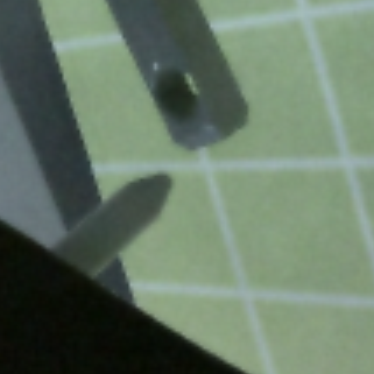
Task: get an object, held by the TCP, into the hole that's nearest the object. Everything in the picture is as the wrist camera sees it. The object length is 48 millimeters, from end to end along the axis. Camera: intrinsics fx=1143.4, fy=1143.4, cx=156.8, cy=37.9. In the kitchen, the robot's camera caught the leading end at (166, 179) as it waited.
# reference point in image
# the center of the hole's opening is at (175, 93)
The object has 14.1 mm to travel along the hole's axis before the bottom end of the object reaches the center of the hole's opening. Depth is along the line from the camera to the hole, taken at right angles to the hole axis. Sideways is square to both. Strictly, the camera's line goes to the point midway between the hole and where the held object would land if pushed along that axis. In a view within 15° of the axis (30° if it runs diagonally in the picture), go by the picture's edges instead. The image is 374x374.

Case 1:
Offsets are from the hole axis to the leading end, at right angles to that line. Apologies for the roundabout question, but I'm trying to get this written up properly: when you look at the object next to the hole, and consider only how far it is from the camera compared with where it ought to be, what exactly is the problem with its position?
It's too close to the camera

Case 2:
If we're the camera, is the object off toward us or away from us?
toward us

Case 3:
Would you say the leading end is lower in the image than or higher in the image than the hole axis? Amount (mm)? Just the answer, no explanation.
Lower, 8 mm

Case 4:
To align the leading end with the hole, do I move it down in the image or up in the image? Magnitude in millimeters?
Up, 8 mm

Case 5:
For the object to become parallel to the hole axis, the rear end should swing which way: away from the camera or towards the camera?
Away

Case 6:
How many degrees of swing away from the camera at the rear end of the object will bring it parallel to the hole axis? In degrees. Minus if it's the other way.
+3

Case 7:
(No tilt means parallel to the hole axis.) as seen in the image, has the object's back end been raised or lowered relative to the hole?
it's been lowered.

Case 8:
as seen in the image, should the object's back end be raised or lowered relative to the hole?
it should be raised.
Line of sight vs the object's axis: 46°
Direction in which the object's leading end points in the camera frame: [0.54, -0.38, 0.75]
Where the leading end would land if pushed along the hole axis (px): (236, 133)
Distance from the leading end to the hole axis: 10 mm
